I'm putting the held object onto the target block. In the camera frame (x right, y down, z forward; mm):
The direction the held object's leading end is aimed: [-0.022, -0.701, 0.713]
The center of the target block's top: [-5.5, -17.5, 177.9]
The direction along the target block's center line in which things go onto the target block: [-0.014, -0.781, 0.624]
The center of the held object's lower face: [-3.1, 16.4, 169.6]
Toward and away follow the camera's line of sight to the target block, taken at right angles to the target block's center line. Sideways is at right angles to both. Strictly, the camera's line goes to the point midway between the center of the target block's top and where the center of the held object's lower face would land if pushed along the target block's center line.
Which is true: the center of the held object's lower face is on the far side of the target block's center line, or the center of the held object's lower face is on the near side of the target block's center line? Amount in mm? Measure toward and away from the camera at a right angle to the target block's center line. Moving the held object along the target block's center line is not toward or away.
14.6 mm to the far side
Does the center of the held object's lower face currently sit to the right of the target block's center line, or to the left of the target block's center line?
right
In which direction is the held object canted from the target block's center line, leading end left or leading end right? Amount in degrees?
0°
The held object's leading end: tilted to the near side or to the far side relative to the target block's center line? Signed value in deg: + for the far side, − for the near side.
7
